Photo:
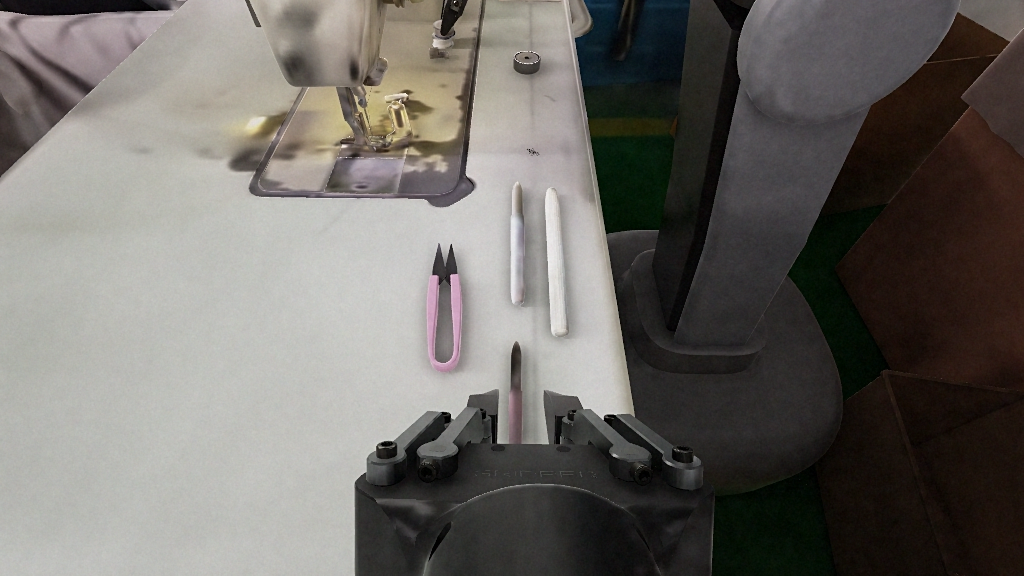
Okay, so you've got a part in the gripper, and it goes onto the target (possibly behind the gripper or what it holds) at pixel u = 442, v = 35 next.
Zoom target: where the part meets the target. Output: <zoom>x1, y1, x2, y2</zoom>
<zoom>400, 0, 500, 100</zoom>
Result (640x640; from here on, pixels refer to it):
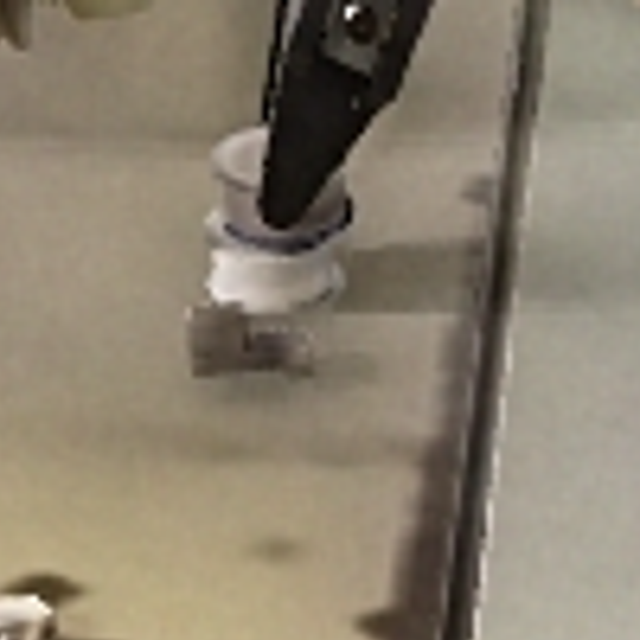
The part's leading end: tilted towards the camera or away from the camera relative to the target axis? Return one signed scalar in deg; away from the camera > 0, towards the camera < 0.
+1
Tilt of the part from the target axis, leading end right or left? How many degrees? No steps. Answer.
Right, 2°
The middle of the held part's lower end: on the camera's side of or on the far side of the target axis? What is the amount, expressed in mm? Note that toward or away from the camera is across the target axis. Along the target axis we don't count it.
Hard to tell from this view: probably between 7.0 mm to the camera's side and 5.0 mm to the far side. I'd look again from closer, or from another side.
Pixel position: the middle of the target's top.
(270, 225)
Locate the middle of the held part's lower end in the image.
(287, 215)
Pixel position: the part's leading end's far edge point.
(283, 183)
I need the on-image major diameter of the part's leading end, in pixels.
136 px
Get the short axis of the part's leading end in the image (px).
65 px
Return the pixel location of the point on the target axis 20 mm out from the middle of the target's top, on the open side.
(259, 110)
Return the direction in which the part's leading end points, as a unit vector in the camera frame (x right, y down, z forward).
[0.01, 0.58, 0.82]
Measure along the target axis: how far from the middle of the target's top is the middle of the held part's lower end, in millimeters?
2.0 mm
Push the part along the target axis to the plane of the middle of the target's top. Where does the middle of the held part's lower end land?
(288, 227)
